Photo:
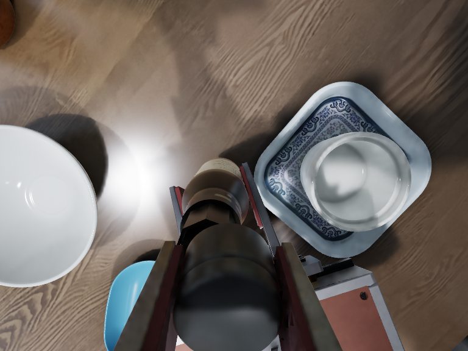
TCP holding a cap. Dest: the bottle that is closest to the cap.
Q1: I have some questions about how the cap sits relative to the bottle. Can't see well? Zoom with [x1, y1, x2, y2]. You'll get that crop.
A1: [110, 141, 320, 351]
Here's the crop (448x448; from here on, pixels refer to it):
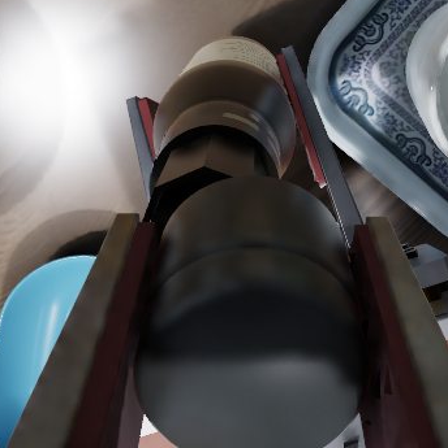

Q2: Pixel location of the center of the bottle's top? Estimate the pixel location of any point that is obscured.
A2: (206, 232)

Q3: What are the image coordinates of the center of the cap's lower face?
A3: (252, 259)

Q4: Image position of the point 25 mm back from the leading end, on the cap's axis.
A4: (252, 374)

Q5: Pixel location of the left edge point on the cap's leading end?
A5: (158, 252)

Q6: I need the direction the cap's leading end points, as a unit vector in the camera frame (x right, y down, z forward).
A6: [-0.02, -0.29, 0.96]

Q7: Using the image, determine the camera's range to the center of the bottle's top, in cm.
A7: 11.6 cm

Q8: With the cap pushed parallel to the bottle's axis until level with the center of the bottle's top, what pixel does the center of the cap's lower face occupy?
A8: (252, 230)

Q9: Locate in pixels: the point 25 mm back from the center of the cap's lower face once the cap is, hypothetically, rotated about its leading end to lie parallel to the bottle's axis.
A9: (251, 351)

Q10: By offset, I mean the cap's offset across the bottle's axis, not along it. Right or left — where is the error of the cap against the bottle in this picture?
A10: Right

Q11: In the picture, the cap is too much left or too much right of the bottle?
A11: Too much right

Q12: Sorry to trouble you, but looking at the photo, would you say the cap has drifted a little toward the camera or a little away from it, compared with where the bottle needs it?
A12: toward

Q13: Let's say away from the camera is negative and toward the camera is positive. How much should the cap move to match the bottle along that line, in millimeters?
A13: -1.1 mm

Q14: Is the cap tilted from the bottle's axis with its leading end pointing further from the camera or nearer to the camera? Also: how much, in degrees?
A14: Nearer, 8°

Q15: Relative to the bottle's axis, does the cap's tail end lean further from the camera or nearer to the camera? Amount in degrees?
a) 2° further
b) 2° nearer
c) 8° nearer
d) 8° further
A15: d

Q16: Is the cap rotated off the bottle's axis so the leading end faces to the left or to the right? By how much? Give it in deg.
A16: Left, 1°
